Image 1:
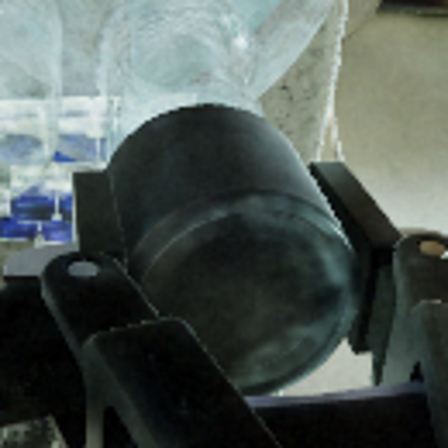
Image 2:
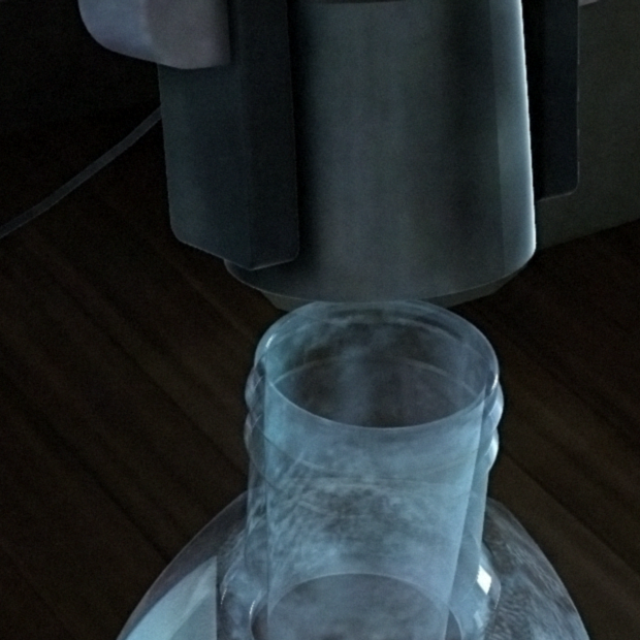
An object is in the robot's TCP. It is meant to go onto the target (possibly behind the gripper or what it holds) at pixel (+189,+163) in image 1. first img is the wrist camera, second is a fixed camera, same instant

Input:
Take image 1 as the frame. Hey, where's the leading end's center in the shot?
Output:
[203, 199]
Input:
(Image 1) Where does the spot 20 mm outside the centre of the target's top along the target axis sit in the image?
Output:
[198, 225]
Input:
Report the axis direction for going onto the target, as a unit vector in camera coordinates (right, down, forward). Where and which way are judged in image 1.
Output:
[0.06, -0.61, 0.79]
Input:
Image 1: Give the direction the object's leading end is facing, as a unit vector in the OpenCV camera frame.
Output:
[0.02, -0.37, 0.93]
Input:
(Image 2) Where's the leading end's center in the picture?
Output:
[380, 254]
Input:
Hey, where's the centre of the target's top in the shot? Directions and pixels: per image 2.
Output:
[377, 358]
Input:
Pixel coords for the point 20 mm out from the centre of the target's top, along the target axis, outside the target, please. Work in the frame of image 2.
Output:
[387, 239]
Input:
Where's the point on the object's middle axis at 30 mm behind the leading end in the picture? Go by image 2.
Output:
[369, 40]
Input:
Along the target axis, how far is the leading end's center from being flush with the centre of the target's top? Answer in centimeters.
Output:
1.5 cm
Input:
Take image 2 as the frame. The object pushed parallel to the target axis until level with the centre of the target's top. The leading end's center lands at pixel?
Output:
[373, 346]
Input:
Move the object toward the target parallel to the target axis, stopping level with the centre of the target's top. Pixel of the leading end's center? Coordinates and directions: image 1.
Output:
[196, 153]
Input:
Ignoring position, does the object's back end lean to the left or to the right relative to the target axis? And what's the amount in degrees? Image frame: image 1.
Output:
Right, 6°
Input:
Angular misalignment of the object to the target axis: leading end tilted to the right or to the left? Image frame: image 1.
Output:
Left
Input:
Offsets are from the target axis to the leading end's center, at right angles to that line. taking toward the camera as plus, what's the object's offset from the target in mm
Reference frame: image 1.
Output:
+3 mm
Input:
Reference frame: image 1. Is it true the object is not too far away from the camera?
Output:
Yes
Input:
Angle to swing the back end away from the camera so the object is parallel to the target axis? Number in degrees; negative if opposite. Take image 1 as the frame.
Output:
15
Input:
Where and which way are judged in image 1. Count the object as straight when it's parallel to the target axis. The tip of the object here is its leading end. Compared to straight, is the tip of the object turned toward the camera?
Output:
No
